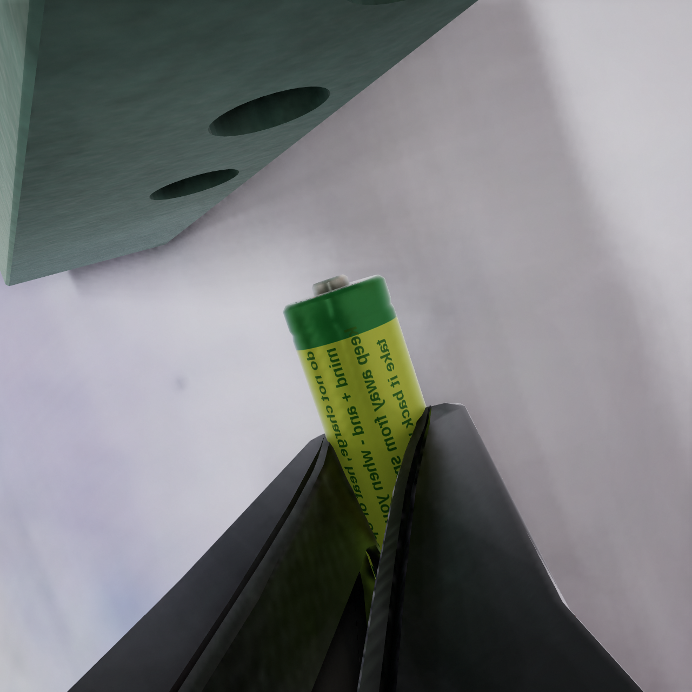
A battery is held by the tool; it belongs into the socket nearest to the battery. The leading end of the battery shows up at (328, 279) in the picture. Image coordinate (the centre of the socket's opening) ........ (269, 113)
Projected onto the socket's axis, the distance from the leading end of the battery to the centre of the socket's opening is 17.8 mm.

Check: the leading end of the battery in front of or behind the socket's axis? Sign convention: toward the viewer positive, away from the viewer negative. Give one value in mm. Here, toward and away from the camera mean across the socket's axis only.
+6.7
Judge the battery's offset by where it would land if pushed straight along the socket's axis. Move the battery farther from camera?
Yes
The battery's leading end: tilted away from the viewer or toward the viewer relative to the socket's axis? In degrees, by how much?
0°
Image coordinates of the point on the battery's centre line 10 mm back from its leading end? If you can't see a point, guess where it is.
(361, 377)
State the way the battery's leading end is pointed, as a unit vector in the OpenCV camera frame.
[-0.32, -0.94, -0.13]
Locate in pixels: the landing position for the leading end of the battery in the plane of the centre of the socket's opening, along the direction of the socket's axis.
(268, 94)
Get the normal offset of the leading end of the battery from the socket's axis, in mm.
6.7 mm
